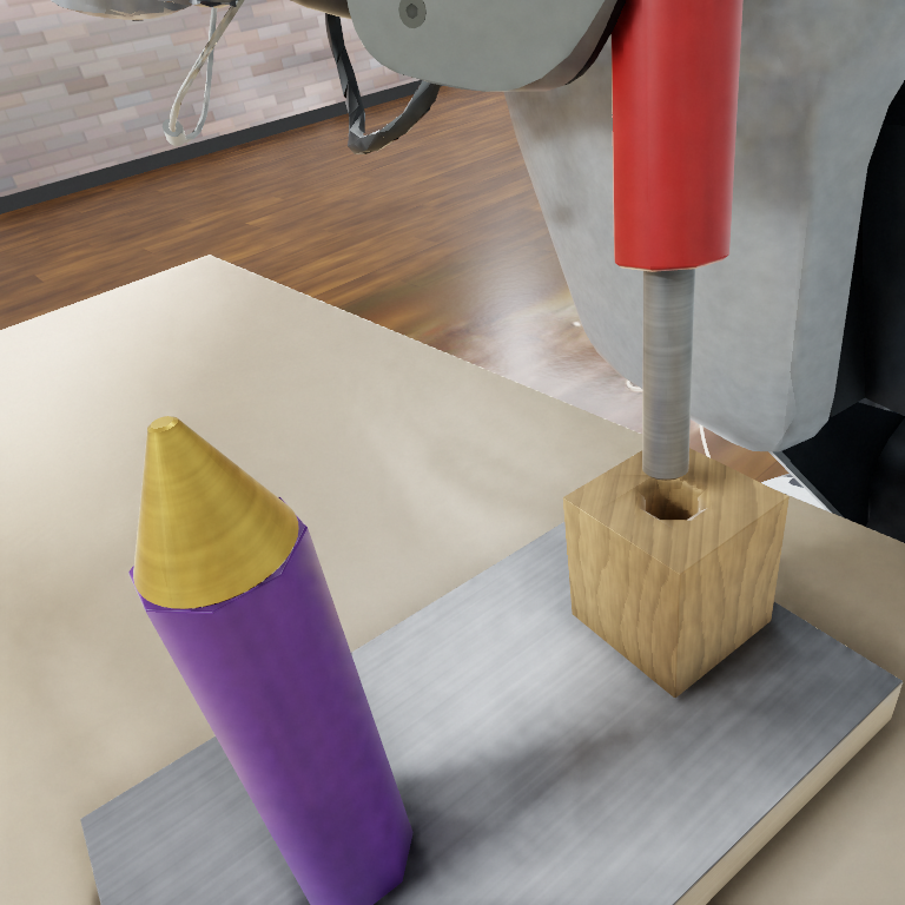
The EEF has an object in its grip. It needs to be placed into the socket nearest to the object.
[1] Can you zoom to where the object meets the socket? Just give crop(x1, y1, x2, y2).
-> crop(550, 340, 810, 600)
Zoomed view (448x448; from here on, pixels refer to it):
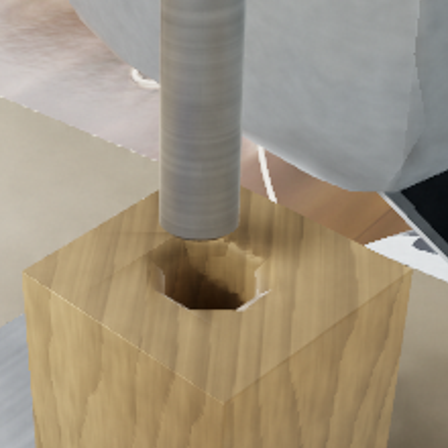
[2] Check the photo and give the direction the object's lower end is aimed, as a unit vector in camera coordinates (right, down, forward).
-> [0.11, 0.90, 0.42]
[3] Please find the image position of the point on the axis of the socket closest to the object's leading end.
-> [211, 234]
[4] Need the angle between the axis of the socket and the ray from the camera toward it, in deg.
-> 51°
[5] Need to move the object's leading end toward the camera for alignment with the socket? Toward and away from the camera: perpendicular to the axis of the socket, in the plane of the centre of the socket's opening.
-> Yes
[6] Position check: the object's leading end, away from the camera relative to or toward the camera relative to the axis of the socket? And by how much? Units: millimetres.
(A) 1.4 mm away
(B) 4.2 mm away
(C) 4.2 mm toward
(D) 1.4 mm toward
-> A
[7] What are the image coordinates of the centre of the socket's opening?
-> [210, 269]
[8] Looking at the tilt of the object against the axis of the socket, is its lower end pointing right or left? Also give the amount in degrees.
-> 0°
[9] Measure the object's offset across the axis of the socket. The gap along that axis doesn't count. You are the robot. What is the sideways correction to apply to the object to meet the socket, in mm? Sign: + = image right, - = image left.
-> +1.4 mm
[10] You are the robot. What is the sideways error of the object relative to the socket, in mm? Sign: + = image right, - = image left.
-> -1.4 mm
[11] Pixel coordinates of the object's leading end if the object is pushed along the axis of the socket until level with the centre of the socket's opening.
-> [197, 261]
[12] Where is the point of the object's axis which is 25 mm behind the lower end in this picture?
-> [202, 9]
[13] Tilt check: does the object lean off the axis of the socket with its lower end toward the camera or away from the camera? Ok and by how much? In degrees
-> Toward, 10°
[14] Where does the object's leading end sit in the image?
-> [198, 226]
